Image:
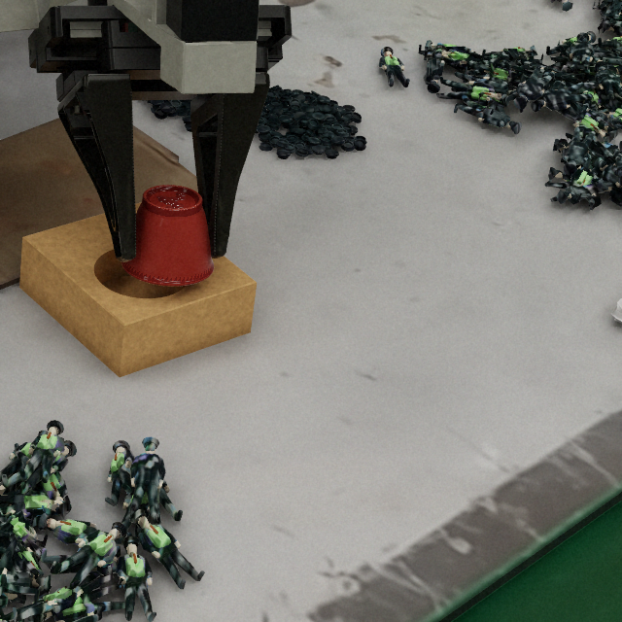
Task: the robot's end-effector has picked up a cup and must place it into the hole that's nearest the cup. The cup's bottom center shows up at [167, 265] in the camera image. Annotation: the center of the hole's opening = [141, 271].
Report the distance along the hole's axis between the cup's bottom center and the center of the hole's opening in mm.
5.4 mm
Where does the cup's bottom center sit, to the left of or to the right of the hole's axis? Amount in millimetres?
right, 10.5 mm
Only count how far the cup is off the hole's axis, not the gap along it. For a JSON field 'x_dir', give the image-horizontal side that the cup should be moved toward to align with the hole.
left
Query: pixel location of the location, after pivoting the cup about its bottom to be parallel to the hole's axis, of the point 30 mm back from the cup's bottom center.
[173, 204]
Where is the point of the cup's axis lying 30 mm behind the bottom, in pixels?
[172, 200]
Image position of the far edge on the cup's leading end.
[169, 245]
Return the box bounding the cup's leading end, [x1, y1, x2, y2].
[121, 245, 213, 286]
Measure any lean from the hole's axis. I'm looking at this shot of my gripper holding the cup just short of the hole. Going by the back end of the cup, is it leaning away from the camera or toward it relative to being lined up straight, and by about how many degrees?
Away from the camera, 6.4°
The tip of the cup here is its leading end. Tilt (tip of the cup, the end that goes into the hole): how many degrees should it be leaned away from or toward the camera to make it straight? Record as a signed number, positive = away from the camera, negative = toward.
6.4°
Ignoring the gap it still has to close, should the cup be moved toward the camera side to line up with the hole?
No
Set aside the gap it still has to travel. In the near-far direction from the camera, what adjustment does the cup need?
Move it farther from the camera.
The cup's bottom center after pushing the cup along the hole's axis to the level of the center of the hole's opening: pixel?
[166, 276]
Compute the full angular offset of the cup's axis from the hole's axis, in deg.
6.6 degrees
